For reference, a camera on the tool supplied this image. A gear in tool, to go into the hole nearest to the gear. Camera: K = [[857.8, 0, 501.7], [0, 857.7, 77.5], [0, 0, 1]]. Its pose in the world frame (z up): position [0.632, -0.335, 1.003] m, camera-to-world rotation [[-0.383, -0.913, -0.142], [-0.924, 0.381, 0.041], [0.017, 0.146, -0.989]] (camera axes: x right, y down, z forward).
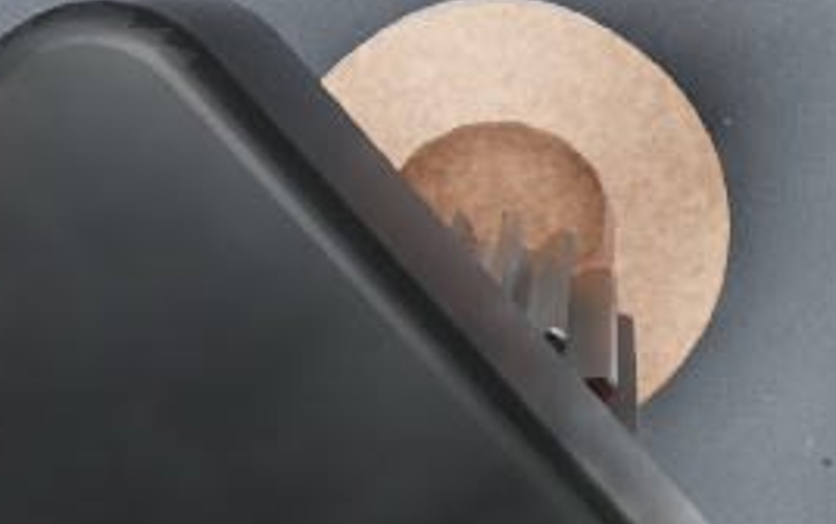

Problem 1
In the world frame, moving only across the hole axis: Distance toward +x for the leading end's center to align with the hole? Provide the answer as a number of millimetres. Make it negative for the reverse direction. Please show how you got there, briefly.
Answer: Move to the right ≈ 1.1 mm, along [-0.37, -0.93, 0.00]
Move away from the viewer ≈ -4.2 mm, along [-0.93, 0.37, 0.00]
x: 1.1 × -0.37 + -4.2 × -0.93 = 3.5 mm
Answer: 3.5
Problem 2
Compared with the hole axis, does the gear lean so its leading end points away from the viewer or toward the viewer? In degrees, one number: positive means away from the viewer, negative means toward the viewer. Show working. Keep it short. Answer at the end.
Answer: Leading end at (492, 333)
10 mm back along its center line: (482, 375)
If it were straight, that would be at (492, 365)
The difference has a component of 10.1 px away from the viewer
At about 6.77 px/mm, that's 10.1 / 6.77 = 1.5 mm
Its back end leans asin(1.5 / 10) = 9° that way, so its leading end points toward the viewer
Answer: -9
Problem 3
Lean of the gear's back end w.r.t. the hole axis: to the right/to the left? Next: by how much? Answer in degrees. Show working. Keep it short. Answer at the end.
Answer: Leading end at (492, 333)
10 mm back along its center line: (482, 375)
If it were straight, that would be at (492, 365)
The difference has a component of 10.1 px to the left
At about 7.21 px/mm, that's 10.1 / 7.21 = 1.4 mm
Its back end leans asin(1.4 / 10) = 8° that way, so its leading end points to the right
Answer: left, 8°
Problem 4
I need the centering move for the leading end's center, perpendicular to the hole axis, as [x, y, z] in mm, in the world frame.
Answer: [3.5, -2.5, 0.0]
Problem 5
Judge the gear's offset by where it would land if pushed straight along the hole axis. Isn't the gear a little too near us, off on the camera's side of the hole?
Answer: No
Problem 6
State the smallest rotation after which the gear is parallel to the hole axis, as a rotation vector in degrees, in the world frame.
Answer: [11, 5, 0]
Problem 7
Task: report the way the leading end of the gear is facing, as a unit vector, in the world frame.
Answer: [0.09, -0.19, -0.98]
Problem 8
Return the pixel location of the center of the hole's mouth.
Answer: (496, 238)
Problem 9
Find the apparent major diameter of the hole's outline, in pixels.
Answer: 240 px
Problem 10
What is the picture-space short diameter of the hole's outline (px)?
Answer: 229 px
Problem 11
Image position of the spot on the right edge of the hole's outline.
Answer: (617, 235)
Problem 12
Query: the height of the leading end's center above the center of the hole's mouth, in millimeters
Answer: 31.0 mm
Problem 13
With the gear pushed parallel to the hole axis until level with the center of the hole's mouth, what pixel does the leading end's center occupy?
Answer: (491, 260)
